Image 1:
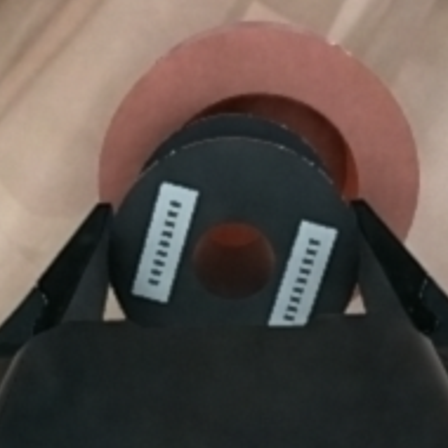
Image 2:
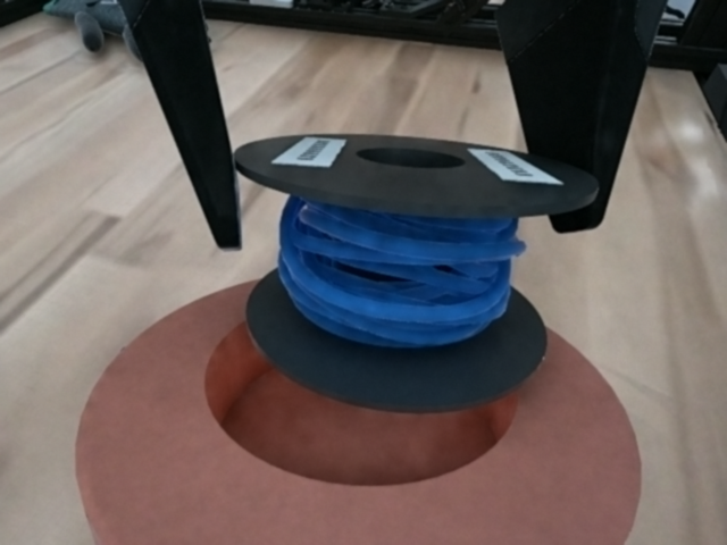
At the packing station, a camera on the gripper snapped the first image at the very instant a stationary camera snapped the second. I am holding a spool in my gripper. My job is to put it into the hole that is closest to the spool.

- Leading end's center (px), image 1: (234, 214)
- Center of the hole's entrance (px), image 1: (258, 190)
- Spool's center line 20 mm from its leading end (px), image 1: (233, 238)
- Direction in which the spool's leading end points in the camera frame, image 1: [0.01, -0.19, 0.98]
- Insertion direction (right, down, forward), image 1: [0.01, -0.25, 0.97]
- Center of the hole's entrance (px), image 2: (362, 356)
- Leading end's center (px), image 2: (393, 306)
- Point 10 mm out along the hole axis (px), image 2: (364, 320)
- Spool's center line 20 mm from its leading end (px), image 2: (402, 231)
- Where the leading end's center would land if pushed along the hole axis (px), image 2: (390, 343)
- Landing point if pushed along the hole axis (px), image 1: (234, 202)
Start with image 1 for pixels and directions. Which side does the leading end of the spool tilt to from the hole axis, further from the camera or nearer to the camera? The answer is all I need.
Further
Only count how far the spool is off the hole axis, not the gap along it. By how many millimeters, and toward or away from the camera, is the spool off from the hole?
4.2 mm away from the camera.
